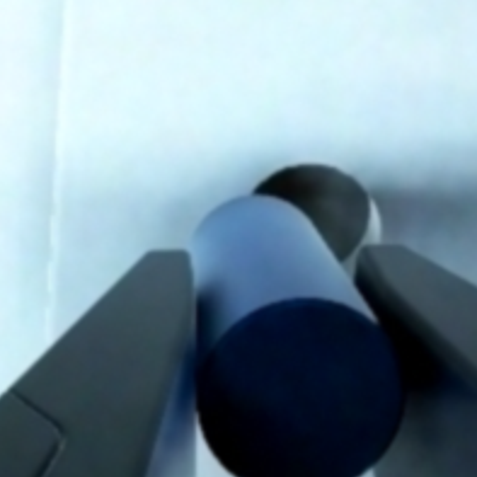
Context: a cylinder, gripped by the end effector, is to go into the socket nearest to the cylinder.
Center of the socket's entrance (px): (309, 234)
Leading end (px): (255, 262)
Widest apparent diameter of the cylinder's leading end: 137 px
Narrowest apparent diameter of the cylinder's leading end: 133 px
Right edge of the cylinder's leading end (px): (323, 262)
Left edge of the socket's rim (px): (238, 233)
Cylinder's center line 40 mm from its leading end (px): (290, 366)
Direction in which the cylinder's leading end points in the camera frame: [0.03, -0.12, 0.99]

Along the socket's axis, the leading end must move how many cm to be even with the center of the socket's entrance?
Can't tell exactly from nearly end-on: probably 0 to 1.4 cm. A look from the side would help.
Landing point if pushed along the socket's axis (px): (255, 250)

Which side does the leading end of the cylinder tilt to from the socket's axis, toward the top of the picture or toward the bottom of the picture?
Down

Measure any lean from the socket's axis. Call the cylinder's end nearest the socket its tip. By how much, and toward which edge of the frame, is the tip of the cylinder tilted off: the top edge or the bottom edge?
2° toward the bottom edge

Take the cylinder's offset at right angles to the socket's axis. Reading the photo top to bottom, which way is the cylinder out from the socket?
Toward the bottom

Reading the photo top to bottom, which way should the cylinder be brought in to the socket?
Toward the top

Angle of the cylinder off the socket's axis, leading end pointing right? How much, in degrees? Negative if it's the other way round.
-5

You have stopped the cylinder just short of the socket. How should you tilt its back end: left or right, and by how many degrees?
Left, 5°
